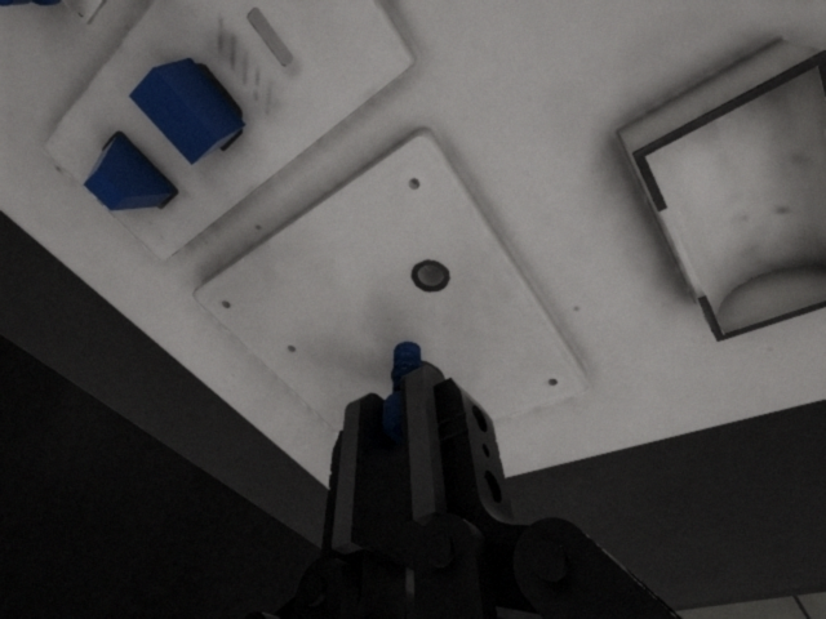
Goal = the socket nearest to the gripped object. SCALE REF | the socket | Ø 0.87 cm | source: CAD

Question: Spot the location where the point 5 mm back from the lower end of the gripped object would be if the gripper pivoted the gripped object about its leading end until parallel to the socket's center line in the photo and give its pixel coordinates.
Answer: (404, 361)

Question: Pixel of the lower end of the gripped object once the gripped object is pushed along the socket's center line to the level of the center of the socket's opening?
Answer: (422, 294)

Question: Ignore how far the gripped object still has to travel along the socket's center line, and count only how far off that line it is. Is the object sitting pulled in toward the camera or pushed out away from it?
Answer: Pushed out away from the camera, 7.8 mm.

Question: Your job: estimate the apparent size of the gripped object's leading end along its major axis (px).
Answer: 27 px

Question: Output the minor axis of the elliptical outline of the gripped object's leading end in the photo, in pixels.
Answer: 19 px

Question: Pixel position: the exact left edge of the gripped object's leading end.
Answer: (393, 348)

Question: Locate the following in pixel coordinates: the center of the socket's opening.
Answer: (430, 276)

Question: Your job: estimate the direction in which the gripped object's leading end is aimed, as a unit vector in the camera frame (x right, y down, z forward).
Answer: [-0.01, -0.64, 0.77]

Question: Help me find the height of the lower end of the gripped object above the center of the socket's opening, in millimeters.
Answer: 29.3 mm

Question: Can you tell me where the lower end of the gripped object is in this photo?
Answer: (407, 350)

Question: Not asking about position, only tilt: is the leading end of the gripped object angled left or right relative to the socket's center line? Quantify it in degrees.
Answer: Left, 11°

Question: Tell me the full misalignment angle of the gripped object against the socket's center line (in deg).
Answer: 11°
